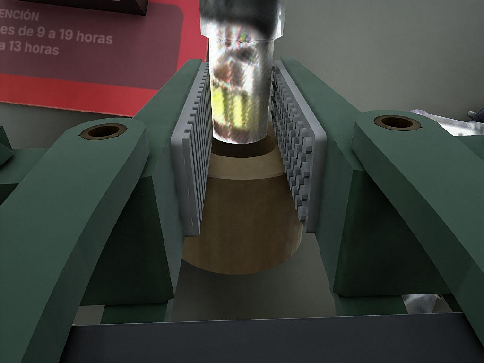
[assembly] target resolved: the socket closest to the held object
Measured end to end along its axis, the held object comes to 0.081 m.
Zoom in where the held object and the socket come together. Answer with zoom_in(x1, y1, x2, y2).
zoom_in(100, 0, 340, 240)
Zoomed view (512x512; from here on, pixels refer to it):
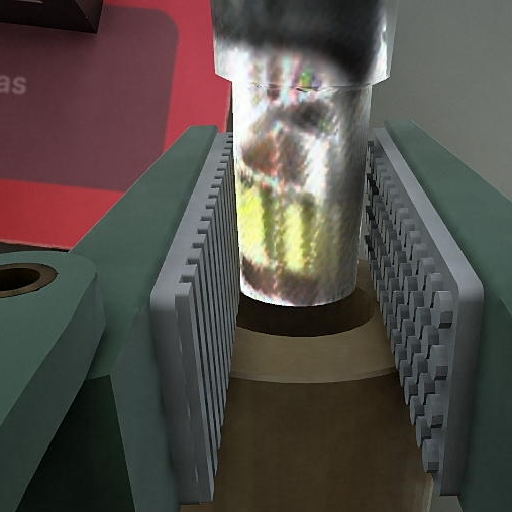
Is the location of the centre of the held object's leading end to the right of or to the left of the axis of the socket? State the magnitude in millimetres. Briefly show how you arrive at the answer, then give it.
Leading end at (296, 282), socket at (293, 301)
Gap along the axis ≈ 0.9 mm
Pushed straight in, it lands at (296, 287)
Its miss has a component of 2.3 px to the right
Scale that way ≈ 6.03 px/mm
Offset = 2.3 / 6.03 = 0.4 mm
Final answer: right, 0.4 mm
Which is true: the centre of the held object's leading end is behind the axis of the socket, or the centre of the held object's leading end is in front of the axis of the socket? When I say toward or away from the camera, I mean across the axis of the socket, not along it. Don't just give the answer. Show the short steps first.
Leading end at (296, 282), socket at (293, 301)
Gap along the axis ≈ 0.9 mm
Pushed straight in, it lands at (296, 287)
Its miss has a component of 13.9 px away from the viewer
Scale that way ≈ 2.22 px/mm
Offset = 13.9 / 2.22 = 6.3 mm
Final answer: behind
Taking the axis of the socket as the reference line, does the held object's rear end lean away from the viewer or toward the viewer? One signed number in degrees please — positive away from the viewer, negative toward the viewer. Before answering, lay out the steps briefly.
If it were straight, the held object would be seen about 70° from end-on
It's seen about 69° from end-on
Its rear end leans 70 - 69 = 1° toward the viewer, so its leading end points away from the viewer
Final answer: -1
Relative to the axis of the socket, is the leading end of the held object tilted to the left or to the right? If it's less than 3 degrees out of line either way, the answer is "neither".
neither
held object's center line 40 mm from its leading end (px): (302, 16)
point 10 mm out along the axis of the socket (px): (295, 241)
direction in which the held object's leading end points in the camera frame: [-0.03, 0.87, 0.50]
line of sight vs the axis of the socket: 68 degrees
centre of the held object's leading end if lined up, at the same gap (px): (293, 296)
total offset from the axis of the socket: 6.3 mm
